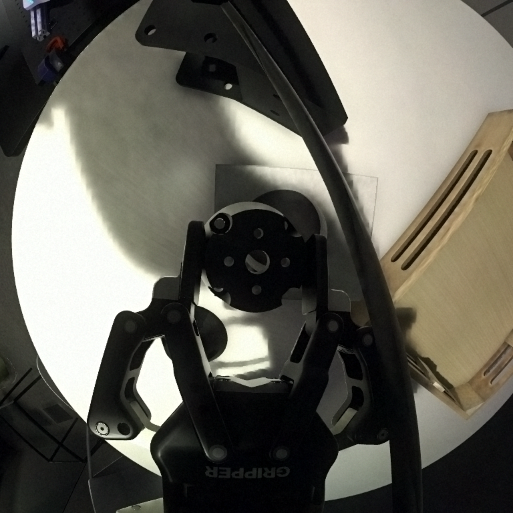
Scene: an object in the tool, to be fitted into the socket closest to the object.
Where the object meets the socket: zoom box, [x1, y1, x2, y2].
[110, 90, 370, 350]
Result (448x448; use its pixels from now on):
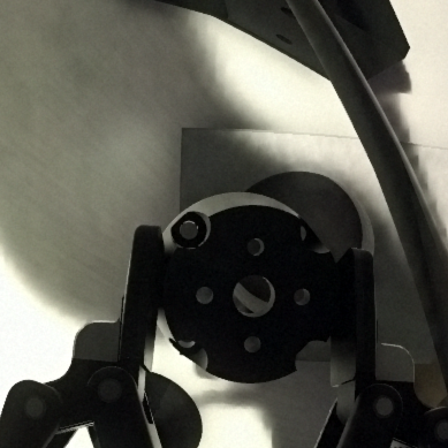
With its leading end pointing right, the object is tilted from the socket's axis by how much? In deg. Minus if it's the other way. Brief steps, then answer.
Leading end at (239, 284)
30 mm back along its center line: (250, 293)
If it were straight, that would be at (236, 314)
The difference has a component of 14.9 px right
At about 3.6 px/mm, that's 14.9 / 3.6 = 4.1 mm
Its tail end leans asin(4.1 / 30) = 8° that way, so its leading end points left
So: -8
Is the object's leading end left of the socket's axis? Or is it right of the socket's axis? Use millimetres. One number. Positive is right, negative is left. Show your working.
Leading end at (239, 284), socket at (297, 250)
Gap along the axis ≈ 30.5 mm
Pushed straight in, it lands at (242, 262)
Its miss has a component of 55.6 px left
Scale that way ≈ 2.47 px/mm
Offset = 55.6 / 2.47 = 22.5 mm
So: -22.5
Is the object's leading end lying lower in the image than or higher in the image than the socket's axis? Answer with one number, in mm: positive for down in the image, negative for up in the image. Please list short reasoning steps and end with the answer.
Leading end at (239, 284), socket at (297, 250)
Gap along the axis ≈ 30.5 mm
Pushed straight in, it lands at (242, 262)
Its miss has a component of 12.1 px down in the image
Scale that way ≈ 2.41 px/mm
Offset = 12.1 / 2.41 = 5.0 mm
So: 5.0
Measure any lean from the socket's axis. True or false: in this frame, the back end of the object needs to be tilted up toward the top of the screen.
False
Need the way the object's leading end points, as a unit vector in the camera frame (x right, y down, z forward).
[-0.13, -0.09, 0.99]
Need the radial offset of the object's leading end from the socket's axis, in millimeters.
23.0 mm
